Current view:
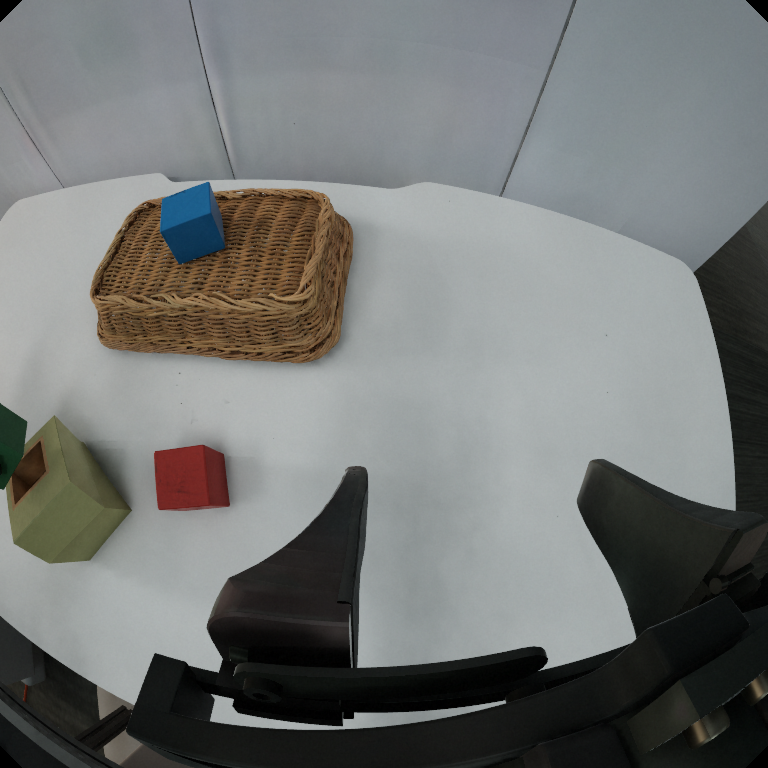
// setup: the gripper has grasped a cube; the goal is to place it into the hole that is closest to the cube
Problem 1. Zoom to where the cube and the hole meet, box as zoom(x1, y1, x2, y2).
zoom(0, 430, 120, 550)
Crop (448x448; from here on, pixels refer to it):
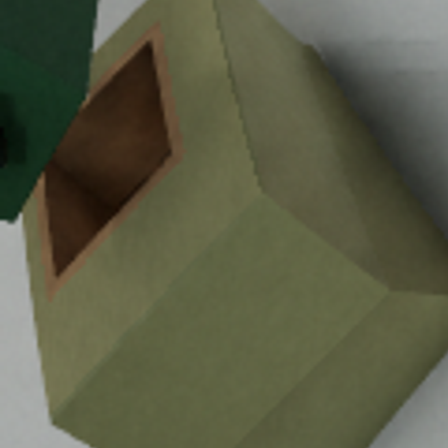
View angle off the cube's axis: 77°
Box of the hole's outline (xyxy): [40, 37, 172, 280]
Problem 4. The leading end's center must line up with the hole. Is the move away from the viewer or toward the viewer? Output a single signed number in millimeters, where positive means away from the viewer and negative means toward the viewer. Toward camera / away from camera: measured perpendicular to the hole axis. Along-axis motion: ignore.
0.4
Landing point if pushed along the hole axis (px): x=109, y=141
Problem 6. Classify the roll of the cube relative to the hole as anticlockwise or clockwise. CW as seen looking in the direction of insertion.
Clockwise
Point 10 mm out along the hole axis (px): x=75, y=132
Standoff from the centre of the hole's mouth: 20.5 mm
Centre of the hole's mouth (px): x=101, y=154
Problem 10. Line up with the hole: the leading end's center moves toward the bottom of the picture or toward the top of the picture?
Down
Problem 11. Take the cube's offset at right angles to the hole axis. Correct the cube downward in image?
Yes
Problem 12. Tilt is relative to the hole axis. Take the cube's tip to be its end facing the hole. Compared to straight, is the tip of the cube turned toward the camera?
Yes
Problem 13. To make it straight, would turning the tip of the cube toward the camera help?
No
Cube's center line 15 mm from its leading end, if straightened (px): x=16, y=58
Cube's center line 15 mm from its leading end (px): x=9, y=66
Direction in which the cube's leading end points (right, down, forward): [0.32, 0.53, 0.79]
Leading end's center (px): x=56, y=95
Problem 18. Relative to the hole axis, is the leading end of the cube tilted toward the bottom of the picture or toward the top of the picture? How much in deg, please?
Up, 11°
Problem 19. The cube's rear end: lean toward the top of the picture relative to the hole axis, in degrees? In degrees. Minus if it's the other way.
-11
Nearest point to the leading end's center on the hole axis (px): x=48, y=108
